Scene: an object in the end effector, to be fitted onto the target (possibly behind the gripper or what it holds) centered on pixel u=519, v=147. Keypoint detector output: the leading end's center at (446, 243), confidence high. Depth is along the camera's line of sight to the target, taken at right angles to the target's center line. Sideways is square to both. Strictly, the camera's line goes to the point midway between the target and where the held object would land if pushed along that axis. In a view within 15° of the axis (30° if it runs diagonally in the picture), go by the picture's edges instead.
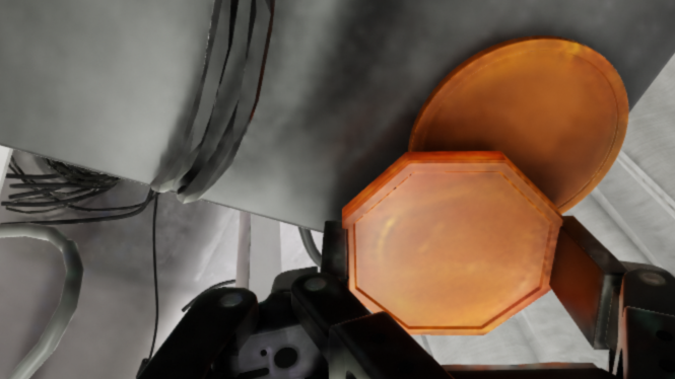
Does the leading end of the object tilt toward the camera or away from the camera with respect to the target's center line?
Away
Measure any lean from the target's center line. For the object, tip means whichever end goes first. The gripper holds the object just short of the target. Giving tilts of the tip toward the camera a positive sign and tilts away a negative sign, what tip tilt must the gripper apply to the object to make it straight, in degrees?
+8°
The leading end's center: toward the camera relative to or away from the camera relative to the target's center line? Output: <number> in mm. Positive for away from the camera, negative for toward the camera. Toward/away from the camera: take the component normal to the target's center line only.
10.5
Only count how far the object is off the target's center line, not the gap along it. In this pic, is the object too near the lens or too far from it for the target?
Too far
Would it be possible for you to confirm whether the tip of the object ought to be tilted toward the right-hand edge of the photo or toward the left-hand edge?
It ought to be tilted toward the left-hand edge.
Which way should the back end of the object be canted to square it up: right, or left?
It should be canted right.
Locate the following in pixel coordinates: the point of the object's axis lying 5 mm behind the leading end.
(449, 252)
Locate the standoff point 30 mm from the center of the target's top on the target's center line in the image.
(566, 204)
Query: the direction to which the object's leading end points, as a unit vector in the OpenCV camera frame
[0.01, -0.47, 0.88]
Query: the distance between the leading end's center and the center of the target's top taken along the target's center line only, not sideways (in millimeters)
9.7 mm
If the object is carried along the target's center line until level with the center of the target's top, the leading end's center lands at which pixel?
(437, 224)
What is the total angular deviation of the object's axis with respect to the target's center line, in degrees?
9°
